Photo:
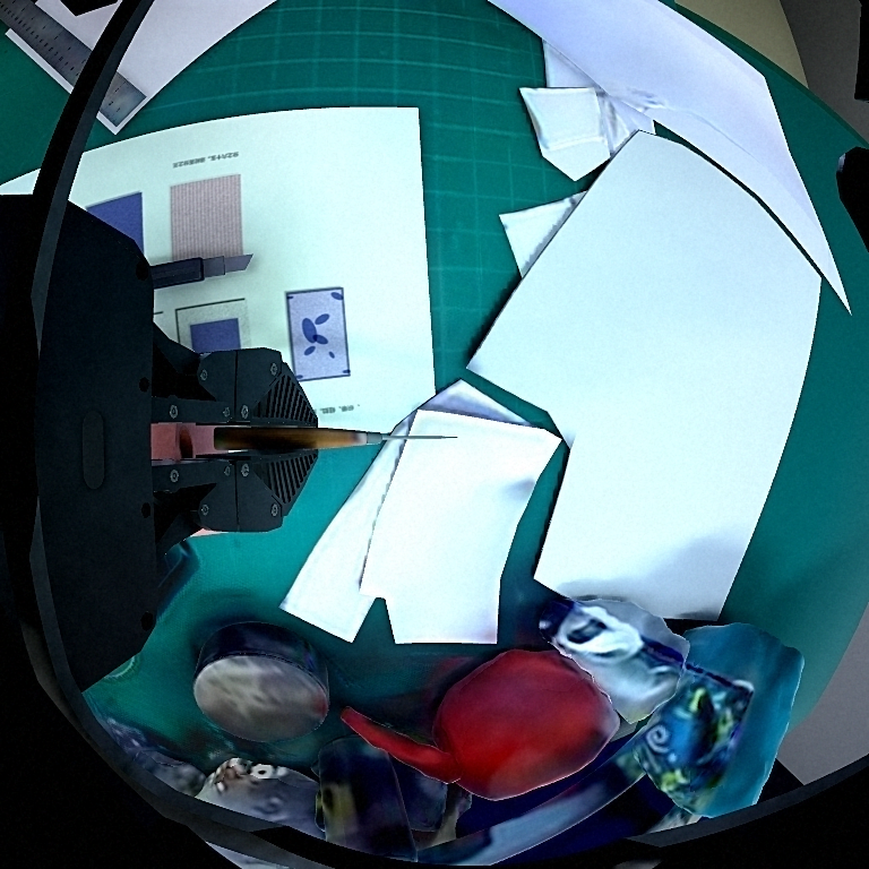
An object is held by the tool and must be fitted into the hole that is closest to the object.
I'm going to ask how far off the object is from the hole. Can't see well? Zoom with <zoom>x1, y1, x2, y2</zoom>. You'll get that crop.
<zoom>140, 370, 290, 520</zoom>
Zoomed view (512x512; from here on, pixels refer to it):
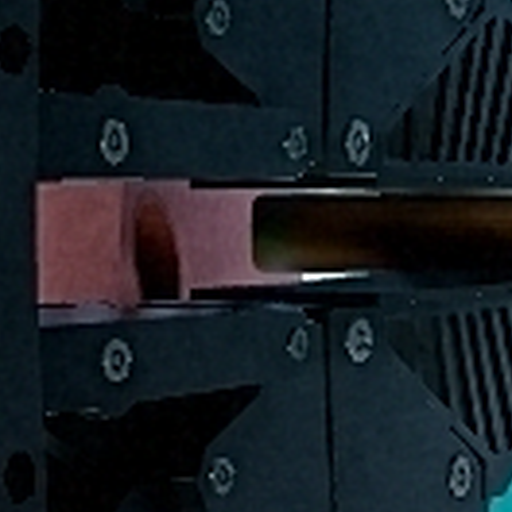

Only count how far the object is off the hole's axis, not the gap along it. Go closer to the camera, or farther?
Closer.

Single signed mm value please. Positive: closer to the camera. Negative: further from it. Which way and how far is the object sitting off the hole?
-15.2

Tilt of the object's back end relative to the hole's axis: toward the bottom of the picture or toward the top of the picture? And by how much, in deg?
7.8 degrees down

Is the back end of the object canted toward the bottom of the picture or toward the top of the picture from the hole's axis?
down

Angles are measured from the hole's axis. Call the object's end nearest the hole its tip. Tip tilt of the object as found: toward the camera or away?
As found, the tip is tilted 12.9° toward the camera.

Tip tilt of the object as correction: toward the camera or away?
As correction, the tip should be tilted 12.9° away from the camera.

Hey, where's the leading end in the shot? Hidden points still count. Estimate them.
(251, 233)

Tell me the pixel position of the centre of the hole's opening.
(158, 263)

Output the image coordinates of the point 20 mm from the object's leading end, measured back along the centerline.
(390, 233)

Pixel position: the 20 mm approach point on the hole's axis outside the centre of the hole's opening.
(298, 242)

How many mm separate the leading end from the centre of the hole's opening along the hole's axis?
9.4 mm

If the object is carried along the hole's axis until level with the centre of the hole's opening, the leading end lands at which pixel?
(190, 242)

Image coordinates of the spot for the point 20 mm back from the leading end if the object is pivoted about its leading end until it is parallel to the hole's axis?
(386, 214)
